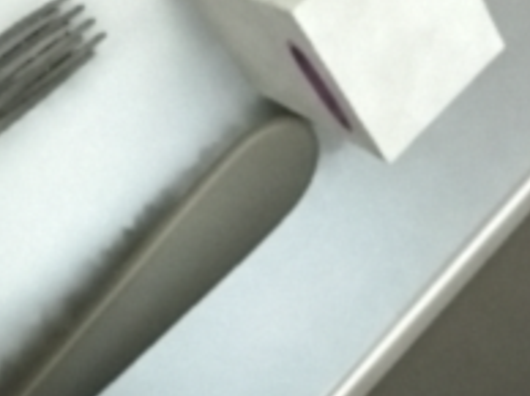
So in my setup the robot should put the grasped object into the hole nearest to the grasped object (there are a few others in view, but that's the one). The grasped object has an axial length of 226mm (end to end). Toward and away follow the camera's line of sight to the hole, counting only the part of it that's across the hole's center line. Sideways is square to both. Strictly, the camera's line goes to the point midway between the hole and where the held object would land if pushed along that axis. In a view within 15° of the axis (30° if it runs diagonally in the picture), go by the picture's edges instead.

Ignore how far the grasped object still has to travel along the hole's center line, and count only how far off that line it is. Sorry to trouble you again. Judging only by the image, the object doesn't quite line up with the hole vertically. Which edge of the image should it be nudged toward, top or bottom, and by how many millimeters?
Top, 4 mm
